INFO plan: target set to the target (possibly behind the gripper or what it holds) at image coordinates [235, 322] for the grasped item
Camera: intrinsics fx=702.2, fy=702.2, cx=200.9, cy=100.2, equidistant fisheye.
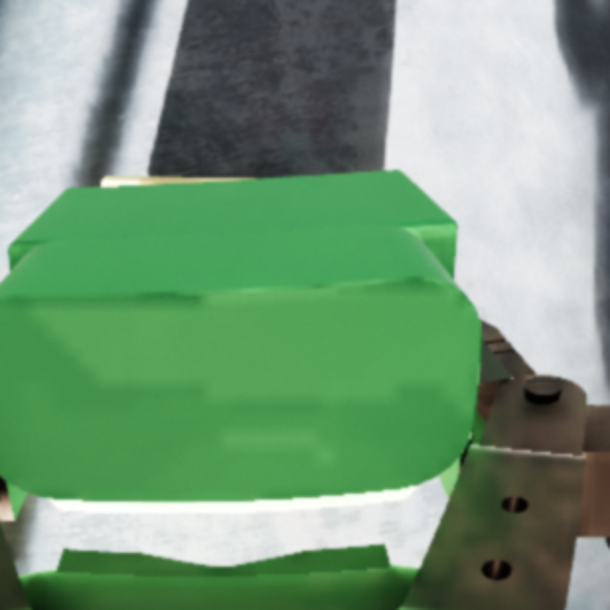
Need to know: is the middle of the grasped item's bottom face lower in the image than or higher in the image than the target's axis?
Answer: lower

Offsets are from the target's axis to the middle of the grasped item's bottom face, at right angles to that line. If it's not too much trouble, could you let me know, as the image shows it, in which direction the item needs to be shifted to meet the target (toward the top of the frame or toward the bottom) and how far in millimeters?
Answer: Toward the top of the frame, 3.0 mm

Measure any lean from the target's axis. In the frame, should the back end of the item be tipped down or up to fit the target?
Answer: up

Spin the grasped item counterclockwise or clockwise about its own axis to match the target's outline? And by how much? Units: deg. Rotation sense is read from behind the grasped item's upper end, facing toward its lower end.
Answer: clockwise, 4°

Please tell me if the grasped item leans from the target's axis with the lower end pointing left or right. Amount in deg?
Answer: right, 1°

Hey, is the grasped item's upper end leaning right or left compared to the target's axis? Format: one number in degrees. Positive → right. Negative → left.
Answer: -1

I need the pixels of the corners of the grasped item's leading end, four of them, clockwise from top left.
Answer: (49,186), (403,167), (396,444), (85,457)

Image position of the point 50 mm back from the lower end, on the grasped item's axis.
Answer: (229,481)

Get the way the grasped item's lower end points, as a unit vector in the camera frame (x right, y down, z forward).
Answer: [0.05, -0.11, 0.99]

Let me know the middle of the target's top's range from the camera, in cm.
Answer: 16.7 cm

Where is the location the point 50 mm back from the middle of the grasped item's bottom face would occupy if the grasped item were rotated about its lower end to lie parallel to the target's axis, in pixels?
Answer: (233,312)

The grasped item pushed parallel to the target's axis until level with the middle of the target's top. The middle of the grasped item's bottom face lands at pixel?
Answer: (233,335)

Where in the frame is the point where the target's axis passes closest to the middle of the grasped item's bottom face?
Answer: (235,315)

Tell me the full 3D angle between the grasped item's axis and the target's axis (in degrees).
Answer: 28°
